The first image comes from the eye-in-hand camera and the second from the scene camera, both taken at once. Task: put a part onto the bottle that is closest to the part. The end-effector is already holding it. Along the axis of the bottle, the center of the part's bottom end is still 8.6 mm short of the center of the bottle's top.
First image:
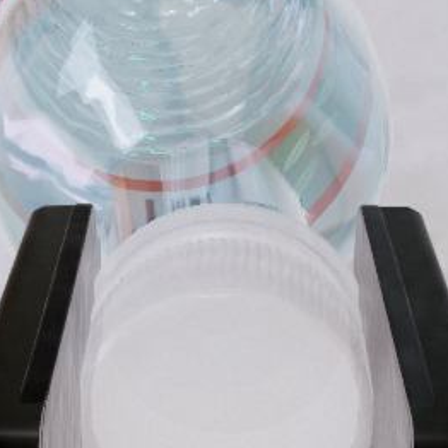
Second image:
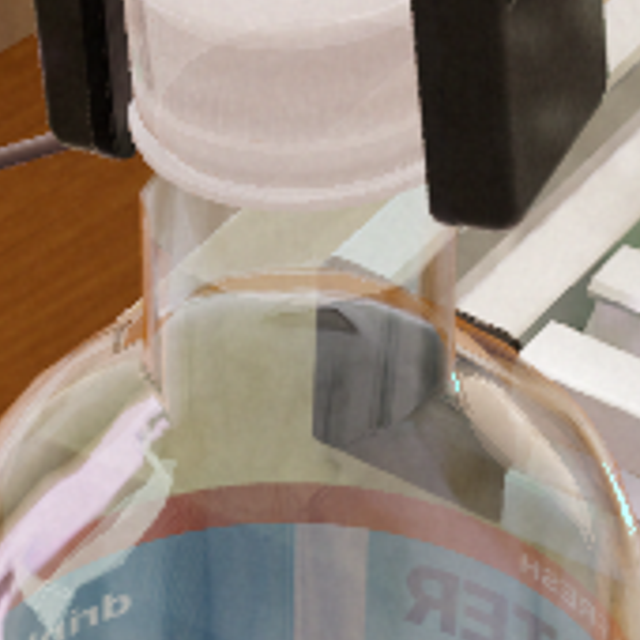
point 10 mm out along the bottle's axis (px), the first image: (225, 352)
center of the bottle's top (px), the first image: (214, 299)
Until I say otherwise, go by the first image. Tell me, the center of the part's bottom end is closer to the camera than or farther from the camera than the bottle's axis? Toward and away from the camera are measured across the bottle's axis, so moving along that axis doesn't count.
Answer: closer
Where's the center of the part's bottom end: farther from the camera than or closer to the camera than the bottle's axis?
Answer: closer
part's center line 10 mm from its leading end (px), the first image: (224, 391)
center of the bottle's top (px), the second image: (301, 202)
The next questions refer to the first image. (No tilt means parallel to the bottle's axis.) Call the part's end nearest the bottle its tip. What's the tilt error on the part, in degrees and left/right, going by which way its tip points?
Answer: 7° right
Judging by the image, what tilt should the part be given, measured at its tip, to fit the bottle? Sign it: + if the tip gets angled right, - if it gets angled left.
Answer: -7°
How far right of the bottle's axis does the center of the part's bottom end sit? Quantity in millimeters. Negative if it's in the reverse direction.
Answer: +0.5
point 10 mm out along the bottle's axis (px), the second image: (304, 100)
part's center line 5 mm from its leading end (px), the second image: (309, 50)
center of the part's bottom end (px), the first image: (225, 331)
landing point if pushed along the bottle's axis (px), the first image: (217, 287)
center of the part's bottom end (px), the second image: (314, 104)
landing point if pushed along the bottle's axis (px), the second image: (312, 192)
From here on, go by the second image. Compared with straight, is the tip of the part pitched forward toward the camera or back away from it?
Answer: The tip is pitched forward toward the camera.
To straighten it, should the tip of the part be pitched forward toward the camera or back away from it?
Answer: The tip should be pitched back away from the camera.
